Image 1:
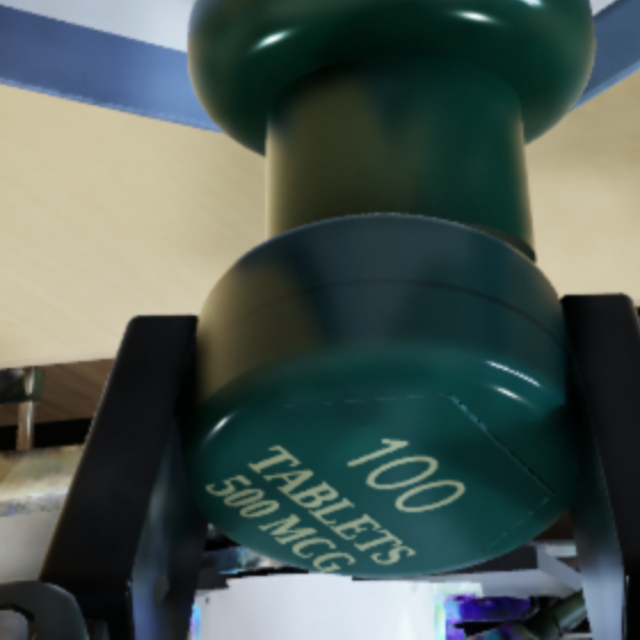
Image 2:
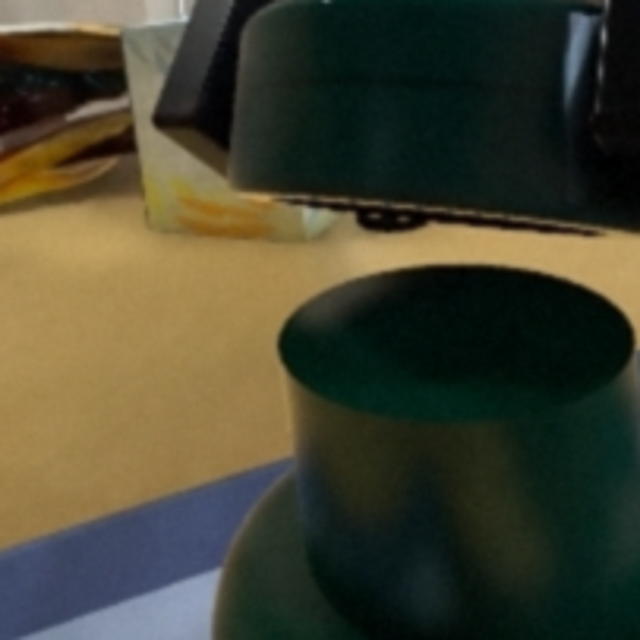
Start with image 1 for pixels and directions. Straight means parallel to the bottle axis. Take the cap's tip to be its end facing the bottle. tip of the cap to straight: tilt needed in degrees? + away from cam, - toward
-22°
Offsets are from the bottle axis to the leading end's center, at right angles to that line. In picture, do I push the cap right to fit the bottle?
Yes
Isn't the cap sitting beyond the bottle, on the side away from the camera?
No
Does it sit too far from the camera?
No.
